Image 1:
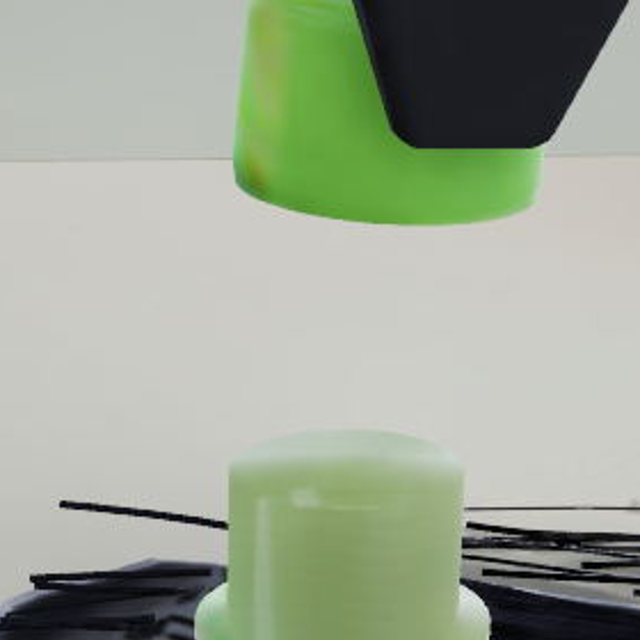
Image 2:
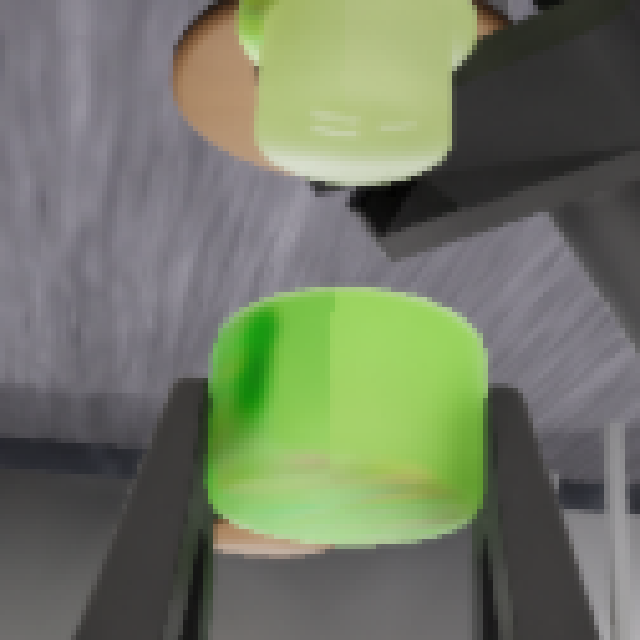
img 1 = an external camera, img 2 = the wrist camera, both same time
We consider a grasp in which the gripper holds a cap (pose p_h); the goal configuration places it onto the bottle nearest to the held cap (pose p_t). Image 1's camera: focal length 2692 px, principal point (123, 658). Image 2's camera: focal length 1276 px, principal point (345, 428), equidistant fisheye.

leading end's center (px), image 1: (384, 186)
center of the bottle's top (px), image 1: (346, 468)
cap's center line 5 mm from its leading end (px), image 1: (388, 136)
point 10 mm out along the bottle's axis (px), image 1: (348, 376)
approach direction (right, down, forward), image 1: [0.02, 0.90, 0.43]
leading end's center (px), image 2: (349, 349)
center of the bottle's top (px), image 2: (353, 139)
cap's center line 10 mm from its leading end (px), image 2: (347, 433)
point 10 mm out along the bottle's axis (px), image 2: (352, 210)
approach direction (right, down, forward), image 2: [0.02, -0.95, 0.31]
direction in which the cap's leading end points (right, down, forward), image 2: [0.03, -0.93, 0.37]
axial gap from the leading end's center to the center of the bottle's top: 29.3 mm
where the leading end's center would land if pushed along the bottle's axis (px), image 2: (353, 125)
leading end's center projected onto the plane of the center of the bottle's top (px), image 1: (378, 465)
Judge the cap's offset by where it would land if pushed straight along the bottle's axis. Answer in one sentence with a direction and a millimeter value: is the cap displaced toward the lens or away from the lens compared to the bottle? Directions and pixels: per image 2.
It is displaced 3.3 mm toward the lens.
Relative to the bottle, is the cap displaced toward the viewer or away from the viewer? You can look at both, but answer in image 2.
Toward the viewer
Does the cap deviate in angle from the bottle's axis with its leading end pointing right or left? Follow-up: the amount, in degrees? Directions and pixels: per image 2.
1° right
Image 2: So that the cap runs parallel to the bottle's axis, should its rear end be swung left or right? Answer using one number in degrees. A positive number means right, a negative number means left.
1
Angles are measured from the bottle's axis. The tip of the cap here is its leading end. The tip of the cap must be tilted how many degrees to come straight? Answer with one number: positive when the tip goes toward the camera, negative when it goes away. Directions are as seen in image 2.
+4°
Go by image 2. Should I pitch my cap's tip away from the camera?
No.
